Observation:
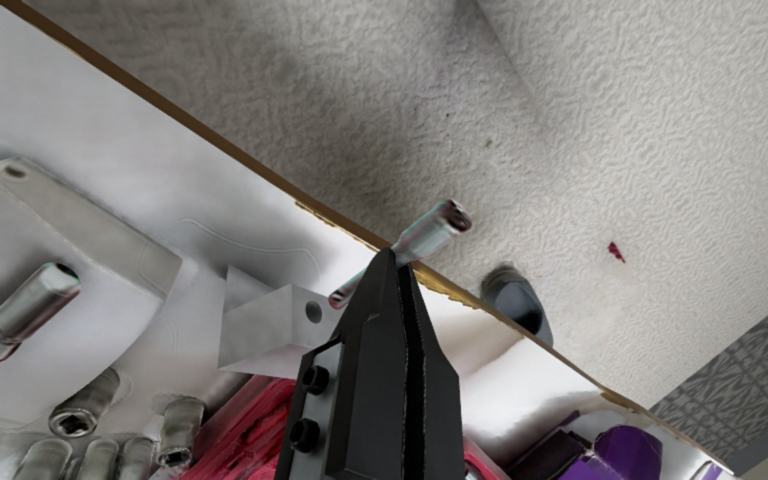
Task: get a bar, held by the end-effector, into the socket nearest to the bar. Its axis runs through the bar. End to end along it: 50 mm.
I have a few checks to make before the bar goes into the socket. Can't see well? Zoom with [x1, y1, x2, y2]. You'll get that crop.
[290, 260, 390, 360]
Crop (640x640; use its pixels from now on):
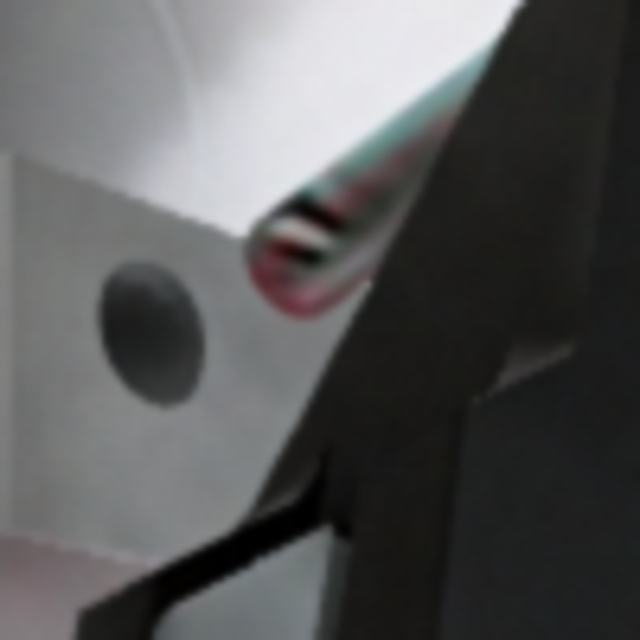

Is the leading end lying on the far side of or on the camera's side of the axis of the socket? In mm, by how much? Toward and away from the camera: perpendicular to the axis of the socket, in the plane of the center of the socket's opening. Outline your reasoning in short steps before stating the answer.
Leading end at (280, 274), socket at (153, 331)
Gap along the axis ≈ 5.5 mm
Pushed straight in, it lands at (195, 307)
Its miss has a component of 48.2 px away from the camera
Scale that way ≈ 13.36 px/mm
Offset = 48.2 / 13.36 = 3.6 mm
Final answer: Far side, 3.6 mm

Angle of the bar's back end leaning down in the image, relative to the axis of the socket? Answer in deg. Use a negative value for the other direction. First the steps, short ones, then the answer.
Leading end at (280, 274)
10 mm back along its center line: (423, 173)
If it were straight, that would be at (443, 210)
The difference has a component of 42.0 px up in the image
At about 21.64 px/mm, that's 42.0 / 21.64 = 1.9 mm
Its back end leans asin(1.9 / 10) = 11° that way, so its leading end points down in the image
Final answer: -11

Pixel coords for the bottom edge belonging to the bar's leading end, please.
(309, 326)

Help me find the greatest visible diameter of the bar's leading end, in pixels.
117 px

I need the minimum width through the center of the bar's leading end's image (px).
72 px

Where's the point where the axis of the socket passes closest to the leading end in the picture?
(239, 298)

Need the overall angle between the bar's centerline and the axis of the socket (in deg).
11°
